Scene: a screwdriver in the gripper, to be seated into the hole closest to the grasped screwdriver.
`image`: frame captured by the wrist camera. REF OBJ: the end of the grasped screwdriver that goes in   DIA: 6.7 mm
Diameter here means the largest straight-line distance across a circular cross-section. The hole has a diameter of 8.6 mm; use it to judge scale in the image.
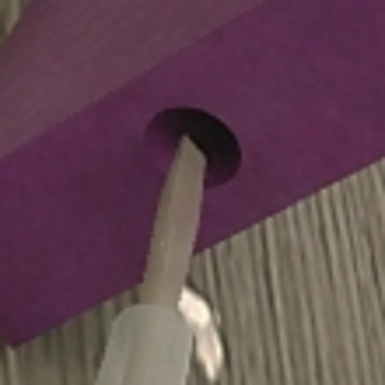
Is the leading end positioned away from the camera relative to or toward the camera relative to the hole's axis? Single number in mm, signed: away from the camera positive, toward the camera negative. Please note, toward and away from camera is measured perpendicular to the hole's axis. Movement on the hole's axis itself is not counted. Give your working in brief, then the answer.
Leading end at (193, 147), hole at (192, 147)
Gap along the axis ≈ 2.1 mm
Pushed straight in, it lands at (201, 132)
Its miss has a component of 17.3 px toward the camera
Scale that way ≈ 8.85 px/mm
Offset = 17.3 / 8.85 = 2.0 mm
Answer: -2.0
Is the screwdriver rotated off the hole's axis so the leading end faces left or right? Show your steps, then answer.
Leading end at (193, 147)
20 mm back along its center line: (158, 305)
If it were straight, that would be at (114, 303)
The difference has a component of 39.8 px right
At about 12.99 px/mm, that's 39.8 / 12.99 = 3.1 mm
Its tail end leans asin(3.1 / 20) = 9° that way, so its leading end points left
Answer: Left
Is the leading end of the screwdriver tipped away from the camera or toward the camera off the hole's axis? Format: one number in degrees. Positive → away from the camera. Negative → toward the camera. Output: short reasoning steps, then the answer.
Leading end at (193, 147)
20 mm back along its center line: (158, 305)
If it were straight, that would be at (114, 303)
The difference has a component of 15.6 px toward the camera
At about 9.0 px/mm, that's 15.6 / 9.0 = 1.7 mm
Its tail end leans asin(1.7 / 20) = 5° that way, so its leading end points away from the camera
Answer: +5
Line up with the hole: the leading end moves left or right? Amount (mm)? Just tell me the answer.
0.0 mm
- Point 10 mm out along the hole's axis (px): (155, 221)
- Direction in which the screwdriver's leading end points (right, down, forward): [0.16, -0.63, 0.76]
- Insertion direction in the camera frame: [0.33, -0.63, 0.71]
